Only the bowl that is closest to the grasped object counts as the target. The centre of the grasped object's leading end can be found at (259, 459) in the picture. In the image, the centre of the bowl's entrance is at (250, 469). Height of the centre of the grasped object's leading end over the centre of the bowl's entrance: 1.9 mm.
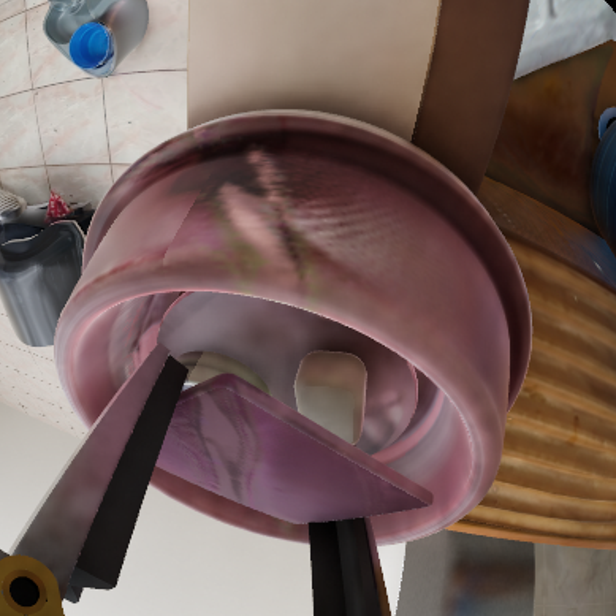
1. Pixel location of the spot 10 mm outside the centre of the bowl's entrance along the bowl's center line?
(242, 493)
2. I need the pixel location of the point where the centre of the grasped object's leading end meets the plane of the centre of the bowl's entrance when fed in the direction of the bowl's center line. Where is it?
(260, 454)
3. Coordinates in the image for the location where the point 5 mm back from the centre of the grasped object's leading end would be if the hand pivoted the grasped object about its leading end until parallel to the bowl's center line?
(254, 472)
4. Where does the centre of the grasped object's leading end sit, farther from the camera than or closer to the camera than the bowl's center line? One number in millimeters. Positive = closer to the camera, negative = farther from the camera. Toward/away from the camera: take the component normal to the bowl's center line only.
13
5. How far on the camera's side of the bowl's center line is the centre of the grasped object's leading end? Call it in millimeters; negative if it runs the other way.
13
